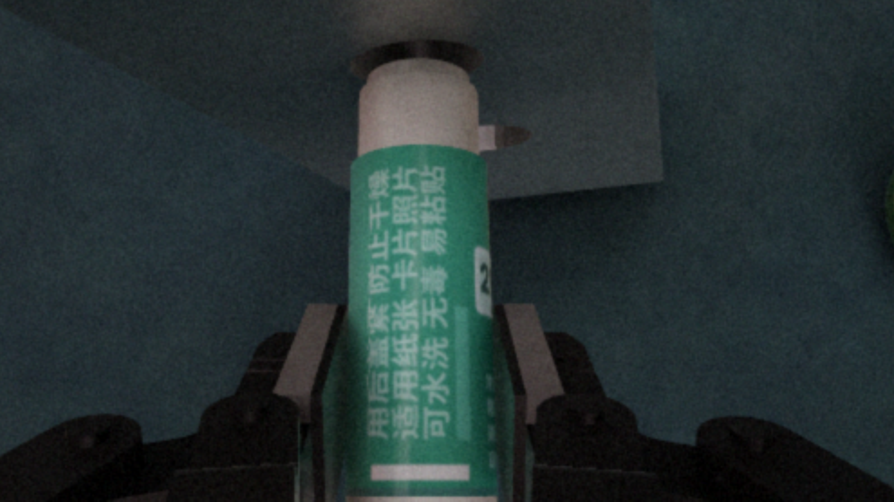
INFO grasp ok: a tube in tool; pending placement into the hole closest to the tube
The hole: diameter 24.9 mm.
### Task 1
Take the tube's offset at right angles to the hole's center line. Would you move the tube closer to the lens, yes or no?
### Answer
No

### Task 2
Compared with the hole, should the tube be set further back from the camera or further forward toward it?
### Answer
Further back

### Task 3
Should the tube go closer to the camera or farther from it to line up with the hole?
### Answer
Farther

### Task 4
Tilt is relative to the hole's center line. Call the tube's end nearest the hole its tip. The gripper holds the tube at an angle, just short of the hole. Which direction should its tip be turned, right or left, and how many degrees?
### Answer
Left, 3 degrees

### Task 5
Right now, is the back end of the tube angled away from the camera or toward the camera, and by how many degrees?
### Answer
Toward the camera, 6 degrees

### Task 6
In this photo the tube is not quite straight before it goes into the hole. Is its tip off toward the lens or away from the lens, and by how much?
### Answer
Away from the lens, 6°
